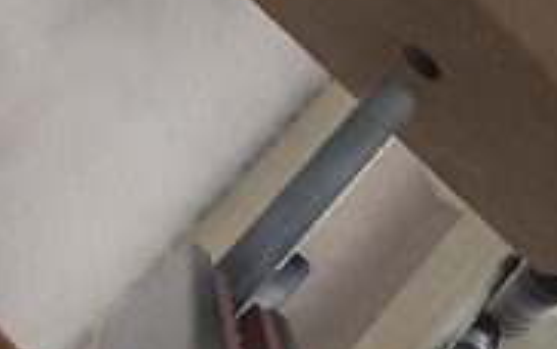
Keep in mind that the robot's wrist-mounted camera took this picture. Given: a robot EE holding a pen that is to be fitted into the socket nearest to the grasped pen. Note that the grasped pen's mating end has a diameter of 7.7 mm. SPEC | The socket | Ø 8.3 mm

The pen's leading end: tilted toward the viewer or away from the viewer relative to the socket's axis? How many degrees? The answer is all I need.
5° toward
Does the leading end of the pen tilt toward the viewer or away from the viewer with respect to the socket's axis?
Toward
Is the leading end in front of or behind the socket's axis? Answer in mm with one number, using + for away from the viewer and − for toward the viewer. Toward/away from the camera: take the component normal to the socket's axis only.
-0.3
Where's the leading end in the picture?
(400, 90)
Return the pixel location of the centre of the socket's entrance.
(421, 62)
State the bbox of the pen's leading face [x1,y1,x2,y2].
[382, 73, 418, 107]
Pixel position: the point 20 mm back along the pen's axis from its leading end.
(319, 182)
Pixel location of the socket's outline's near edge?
(428, 55)
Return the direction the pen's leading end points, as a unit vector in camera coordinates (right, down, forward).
[0.66, -0.75, 0.11]
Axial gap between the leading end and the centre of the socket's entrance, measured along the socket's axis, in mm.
6.2 mm
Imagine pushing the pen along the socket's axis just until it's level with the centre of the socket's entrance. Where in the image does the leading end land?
(424, 64)
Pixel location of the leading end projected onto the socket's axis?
(398, 89)
